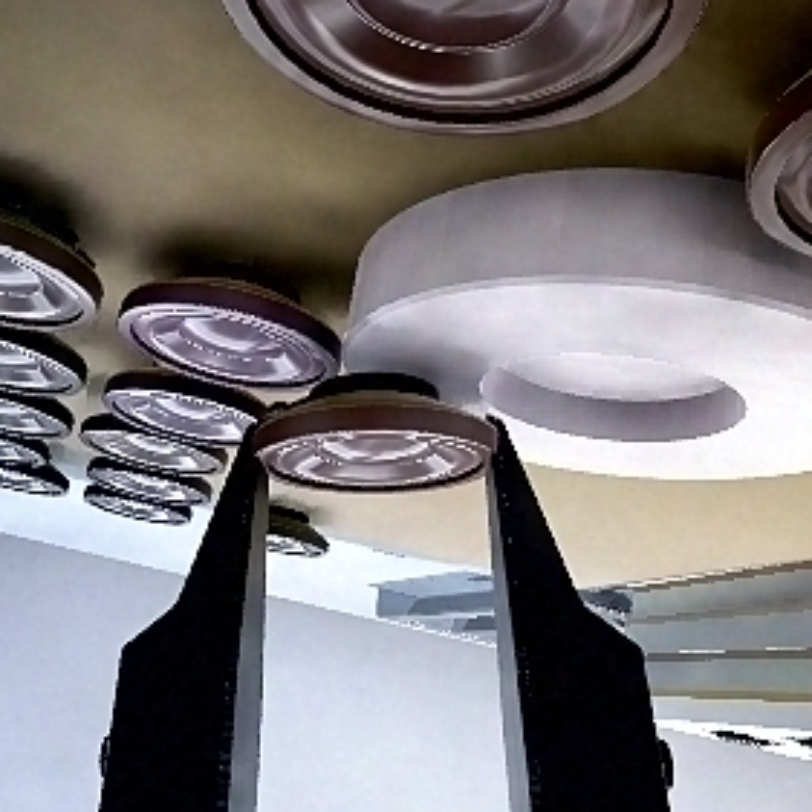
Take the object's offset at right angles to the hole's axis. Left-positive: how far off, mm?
30.3 mm

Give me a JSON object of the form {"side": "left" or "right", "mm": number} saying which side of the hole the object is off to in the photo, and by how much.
{"side": "left", "mm": 30.3}

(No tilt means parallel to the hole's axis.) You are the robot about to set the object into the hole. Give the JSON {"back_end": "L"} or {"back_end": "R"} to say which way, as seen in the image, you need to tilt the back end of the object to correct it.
{"back_end": "L"}

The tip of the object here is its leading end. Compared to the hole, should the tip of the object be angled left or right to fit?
Right.

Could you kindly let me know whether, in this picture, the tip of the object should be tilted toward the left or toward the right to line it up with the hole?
The tip should be tilted toward the right.

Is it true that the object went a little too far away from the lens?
Yes

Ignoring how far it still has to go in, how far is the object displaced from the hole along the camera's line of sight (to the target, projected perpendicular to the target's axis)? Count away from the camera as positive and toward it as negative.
+2.6 mm
